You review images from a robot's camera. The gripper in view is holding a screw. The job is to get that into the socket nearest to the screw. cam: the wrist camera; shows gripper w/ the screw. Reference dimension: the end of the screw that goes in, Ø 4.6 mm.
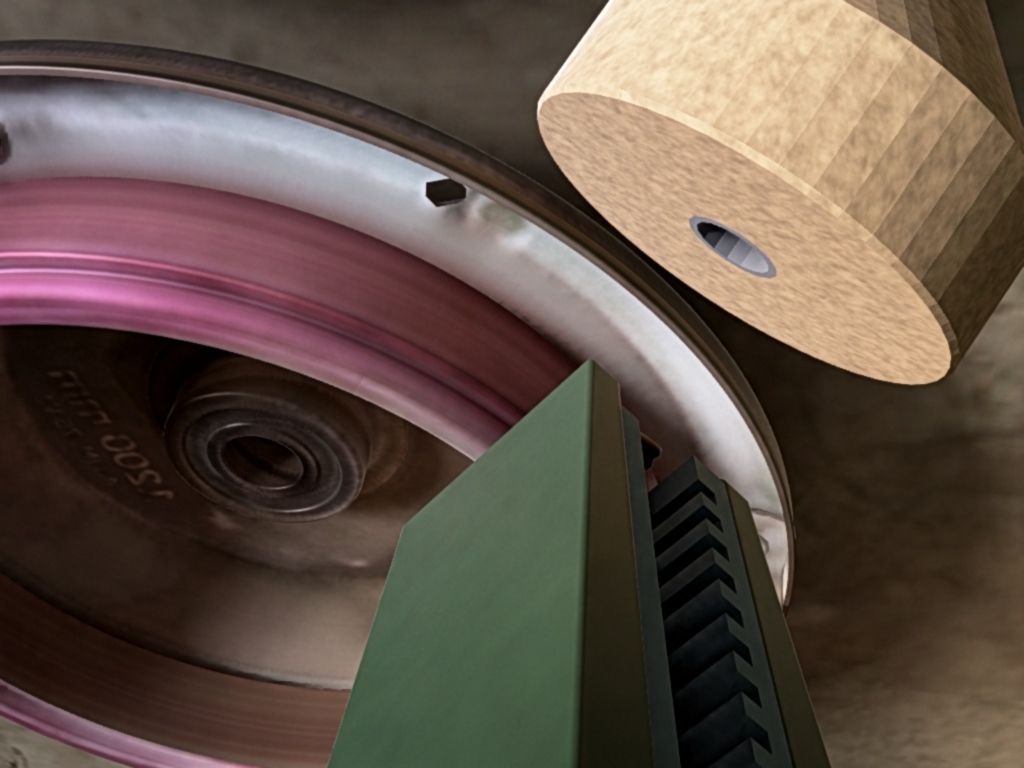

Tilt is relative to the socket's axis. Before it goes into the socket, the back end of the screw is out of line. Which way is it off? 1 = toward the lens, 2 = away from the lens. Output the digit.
2
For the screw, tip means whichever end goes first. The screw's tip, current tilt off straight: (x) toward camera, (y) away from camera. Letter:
x
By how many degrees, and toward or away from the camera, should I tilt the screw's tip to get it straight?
2 degrees, away from the camera.
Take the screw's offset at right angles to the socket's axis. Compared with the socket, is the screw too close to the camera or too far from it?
Too close
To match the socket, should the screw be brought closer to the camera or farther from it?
Farther
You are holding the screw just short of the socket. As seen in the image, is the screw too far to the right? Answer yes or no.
Yes
